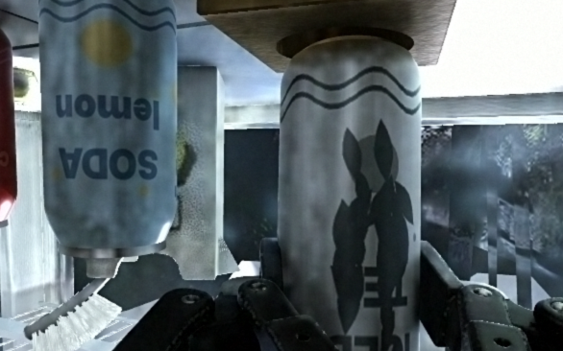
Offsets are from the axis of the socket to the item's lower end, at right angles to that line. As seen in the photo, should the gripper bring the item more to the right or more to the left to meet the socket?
It should bring it more to the left.
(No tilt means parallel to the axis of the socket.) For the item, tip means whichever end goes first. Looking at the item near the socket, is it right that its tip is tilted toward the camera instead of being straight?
No
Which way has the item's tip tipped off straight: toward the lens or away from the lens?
Away from the lens, by 8°.
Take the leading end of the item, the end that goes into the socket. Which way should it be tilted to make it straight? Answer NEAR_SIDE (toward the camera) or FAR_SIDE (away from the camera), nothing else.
NEAR_SIDE
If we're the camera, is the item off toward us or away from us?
toward us
